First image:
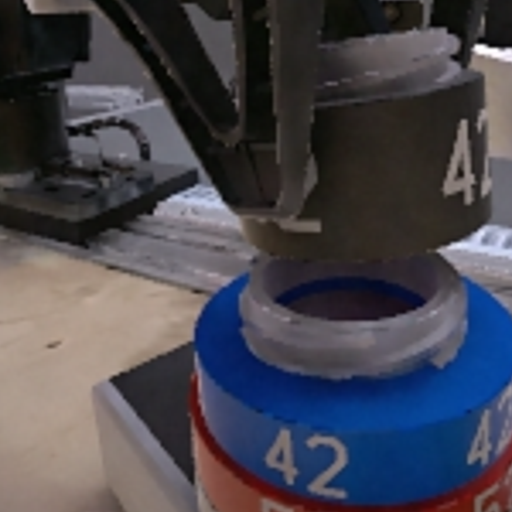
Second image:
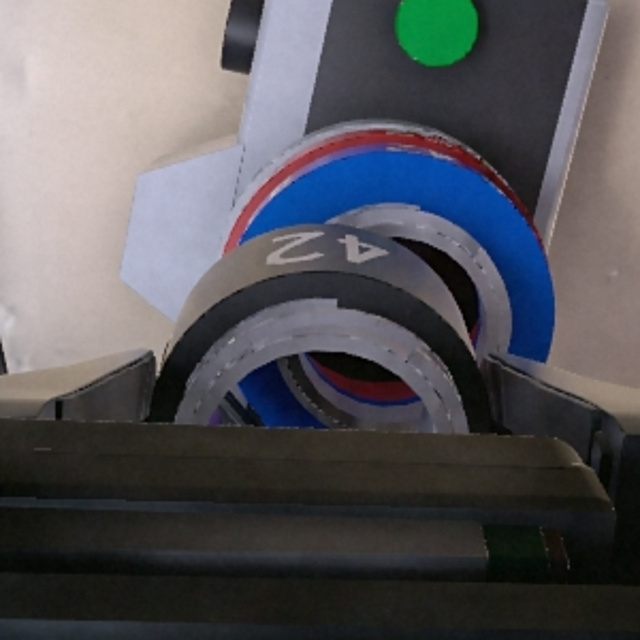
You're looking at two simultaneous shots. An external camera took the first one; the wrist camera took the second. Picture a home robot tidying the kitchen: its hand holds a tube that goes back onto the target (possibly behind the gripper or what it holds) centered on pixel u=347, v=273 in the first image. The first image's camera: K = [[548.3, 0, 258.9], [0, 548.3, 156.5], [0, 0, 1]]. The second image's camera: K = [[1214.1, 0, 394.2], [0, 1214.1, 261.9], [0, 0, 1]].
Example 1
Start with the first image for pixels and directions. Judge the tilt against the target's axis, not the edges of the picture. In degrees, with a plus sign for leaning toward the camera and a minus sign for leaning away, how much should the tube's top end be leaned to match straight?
+2°
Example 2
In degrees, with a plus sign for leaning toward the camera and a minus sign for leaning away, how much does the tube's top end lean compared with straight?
-2°
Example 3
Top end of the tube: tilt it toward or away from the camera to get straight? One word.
toward
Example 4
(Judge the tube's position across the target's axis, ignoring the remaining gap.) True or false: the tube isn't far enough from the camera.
False
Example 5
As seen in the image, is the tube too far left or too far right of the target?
Too far right
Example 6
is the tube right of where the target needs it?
yes
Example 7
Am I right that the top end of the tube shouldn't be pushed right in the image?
No
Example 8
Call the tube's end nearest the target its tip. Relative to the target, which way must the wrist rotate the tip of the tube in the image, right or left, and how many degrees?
Left, 5 degrees
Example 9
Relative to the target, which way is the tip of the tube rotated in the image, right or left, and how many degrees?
Right, 5 degrees
